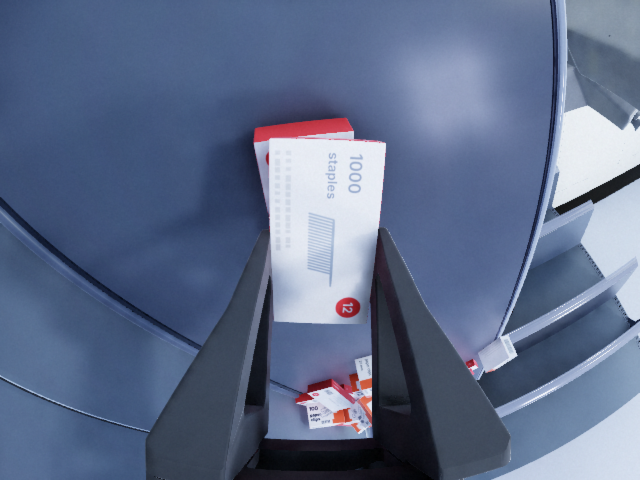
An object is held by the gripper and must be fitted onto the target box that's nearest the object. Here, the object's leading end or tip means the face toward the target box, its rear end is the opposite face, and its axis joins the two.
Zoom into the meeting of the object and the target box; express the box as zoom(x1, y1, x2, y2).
zoom(130, 40, 420, 330)
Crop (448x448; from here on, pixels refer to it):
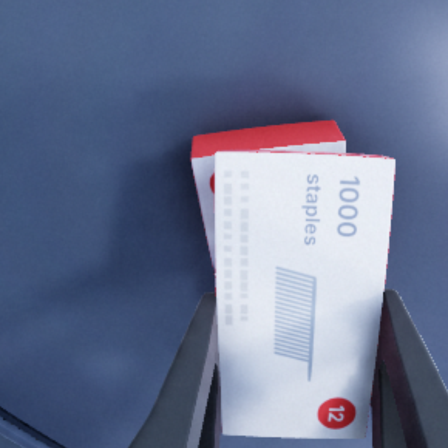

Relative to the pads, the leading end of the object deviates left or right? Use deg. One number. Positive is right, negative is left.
2

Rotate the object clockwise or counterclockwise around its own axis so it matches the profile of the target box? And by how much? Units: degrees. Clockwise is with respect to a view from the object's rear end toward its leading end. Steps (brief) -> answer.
Across its leading end, its midline runs from (224, 290) to (372, 295)
Matched to the target box, that would run from (224, 298) to (373, 287)
So it's rolled about 6° clockwise
=> 6° counterclockwise

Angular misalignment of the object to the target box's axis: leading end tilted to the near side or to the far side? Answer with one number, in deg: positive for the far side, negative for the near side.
26

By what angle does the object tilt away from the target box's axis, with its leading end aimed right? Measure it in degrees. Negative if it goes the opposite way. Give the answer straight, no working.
4

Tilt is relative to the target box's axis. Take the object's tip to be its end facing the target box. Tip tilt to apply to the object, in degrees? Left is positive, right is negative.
+4°

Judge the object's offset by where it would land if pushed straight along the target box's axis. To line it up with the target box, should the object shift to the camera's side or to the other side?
the other side

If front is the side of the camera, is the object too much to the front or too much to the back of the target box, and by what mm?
Too much to the front, 2.9 mm.
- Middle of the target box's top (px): (278, 259)
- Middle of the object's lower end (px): (298, 293)
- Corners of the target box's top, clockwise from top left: (188, 157), (348, 139), (340, 331), (229, 346)
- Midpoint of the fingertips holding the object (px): (298, 302)
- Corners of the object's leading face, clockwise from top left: (223, 149), (384, 155), (359, 411), (227, 407)
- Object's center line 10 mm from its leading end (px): (299, 308)
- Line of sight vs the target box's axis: 41°
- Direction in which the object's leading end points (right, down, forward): [0.00, -0.37, 0.93]
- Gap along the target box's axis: 17.2 mm
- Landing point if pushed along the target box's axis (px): (288, 248)
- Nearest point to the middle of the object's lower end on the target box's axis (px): (286, 303)
